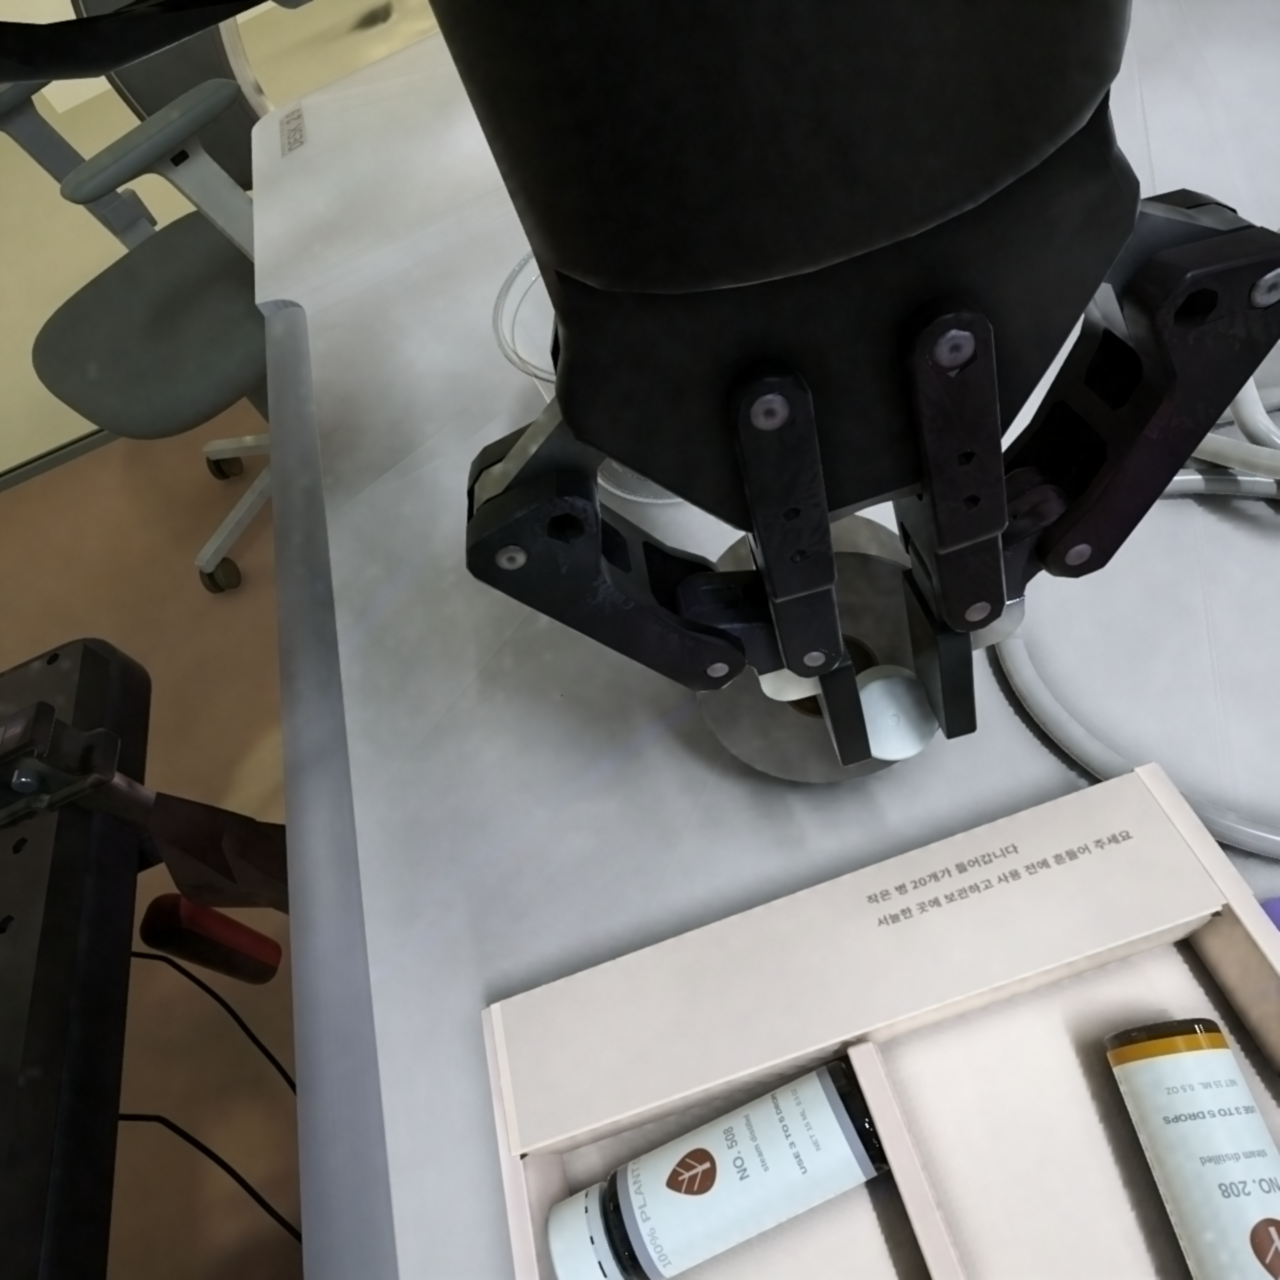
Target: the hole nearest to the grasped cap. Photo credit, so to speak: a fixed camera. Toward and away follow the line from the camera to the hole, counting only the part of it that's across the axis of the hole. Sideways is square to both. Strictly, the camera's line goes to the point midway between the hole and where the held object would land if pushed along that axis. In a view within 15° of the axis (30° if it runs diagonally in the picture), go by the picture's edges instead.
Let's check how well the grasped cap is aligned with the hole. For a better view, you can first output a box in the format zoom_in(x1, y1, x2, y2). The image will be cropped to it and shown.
zoom_in(680, 510, 1030, 860)
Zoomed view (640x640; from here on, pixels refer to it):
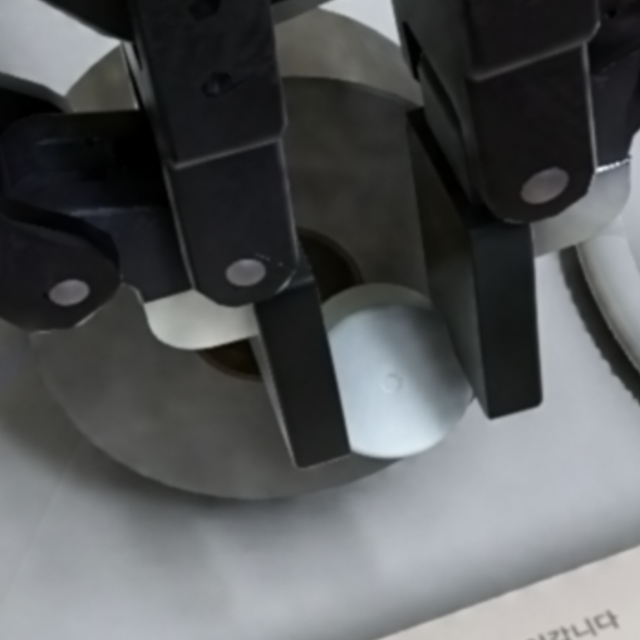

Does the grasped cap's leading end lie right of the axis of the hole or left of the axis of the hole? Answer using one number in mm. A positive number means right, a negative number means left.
10.8

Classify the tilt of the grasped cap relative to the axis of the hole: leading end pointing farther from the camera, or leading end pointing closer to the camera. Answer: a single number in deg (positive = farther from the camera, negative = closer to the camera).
14

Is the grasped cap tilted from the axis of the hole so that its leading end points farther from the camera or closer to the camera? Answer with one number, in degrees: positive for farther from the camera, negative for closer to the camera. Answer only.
14
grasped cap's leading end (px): [375, 359]
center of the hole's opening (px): [273, 305]
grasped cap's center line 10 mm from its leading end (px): [391, 383]
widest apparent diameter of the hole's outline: 171 px
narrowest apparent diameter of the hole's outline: 142 px
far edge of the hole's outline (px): [297, 371]
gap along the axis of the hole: 14.5 mm
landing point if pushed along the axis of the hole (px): [353, 304]
